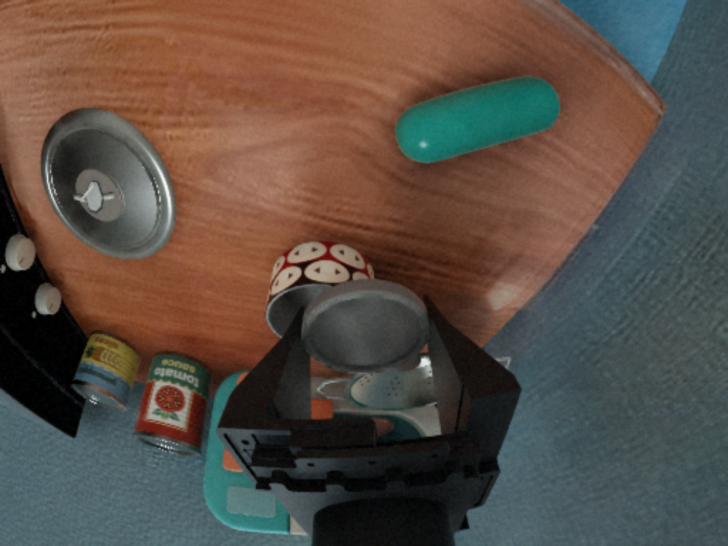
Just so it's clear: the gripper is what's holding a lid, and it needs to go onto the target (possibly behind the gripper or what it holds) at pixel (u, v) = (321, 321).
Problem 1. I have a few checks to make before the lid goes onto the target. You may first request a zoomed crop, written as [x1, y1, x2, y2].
[230, 170, 540, 480]
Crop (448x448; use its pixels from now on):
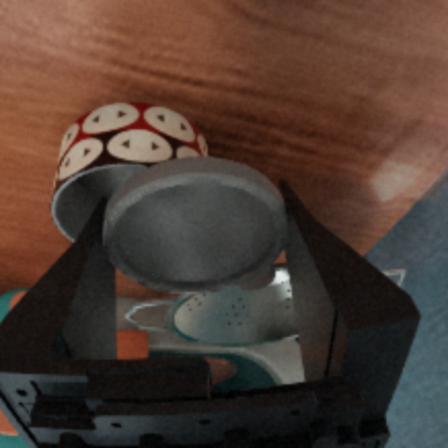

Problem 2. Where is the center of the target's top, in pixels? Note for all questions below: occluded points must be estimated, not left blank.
[132, 218]

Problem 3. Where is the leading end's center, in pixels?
[195, 225]

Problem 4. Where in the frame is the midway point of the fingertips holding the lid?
[196, 200]

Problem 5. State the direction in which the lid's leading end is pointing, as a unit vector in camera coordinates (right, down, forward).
[-0.05, -0.63, 0.78]

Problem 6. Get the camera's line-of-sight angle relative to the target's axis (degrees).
55

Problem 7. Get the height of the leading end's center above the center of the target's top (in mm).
5.9

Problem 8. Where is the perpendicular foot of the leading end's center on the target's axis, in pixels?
[131, 231]

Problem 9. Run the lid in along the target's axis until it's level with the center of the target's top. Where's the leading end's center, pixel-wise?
[194, 212]

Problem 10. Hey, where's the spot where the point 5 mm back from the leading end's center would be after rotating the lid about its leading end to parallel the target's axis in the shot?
[196, 236]

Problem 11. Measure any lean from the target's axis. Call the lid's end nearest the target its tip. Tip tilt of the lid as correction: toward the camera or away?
As correction, the tip should be tilted 7° toward the camera.

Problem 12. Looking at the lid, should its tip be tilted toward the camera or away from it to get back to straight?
toward

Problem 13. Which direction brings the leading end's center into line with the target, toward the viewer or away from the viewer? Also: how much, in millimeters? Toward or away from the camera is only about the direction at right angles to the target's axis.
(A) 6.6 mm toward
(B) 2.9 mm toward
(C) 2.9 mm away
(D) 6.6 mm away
C

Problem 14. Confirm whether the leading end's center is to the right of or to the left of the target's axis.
Right

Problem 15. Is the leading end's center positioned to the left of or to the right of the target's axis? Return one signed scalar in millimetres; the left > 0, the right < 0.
-23.6

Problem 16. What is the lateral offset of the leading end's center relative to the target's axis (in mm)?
23.8
